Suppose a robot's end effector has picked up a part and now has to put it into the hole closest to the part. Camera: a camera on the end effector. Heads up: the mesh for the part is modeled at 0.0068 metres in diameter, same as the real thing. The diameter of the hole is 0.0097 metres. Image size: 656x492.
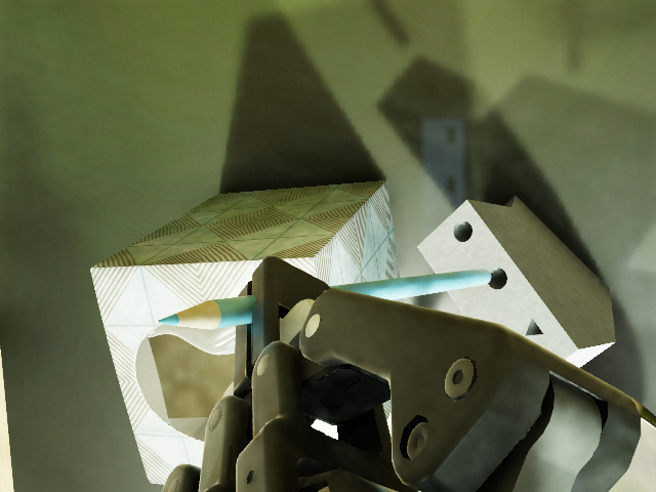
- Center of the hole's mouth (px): [496, 278]
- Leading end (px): [484, 276]
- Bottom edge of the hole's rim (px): [496, 289]
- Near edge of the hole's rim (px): [507, 278]
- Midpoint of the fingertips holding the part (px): [285, 290]
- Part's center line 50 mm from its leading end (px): [428, 284]
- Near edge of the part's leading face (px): [492, 276]
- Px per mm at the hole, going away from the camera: 2.1
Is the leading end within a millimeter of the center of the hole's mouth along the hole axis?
No
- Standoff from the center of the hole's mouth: 15.8 mm
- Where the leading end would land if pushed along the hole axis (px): [501, 276]
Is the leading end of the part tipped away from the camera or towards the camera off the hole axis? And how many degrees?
Away, 4°
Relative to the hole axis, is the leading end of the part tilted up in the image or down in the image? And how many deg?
Up, 4°
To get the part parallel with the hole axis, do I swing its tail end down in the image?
No
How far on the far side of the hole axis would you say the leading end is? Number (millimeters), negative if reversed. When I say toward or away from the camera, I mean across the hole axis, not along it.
-2.1
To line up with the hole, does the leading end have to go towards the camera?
No
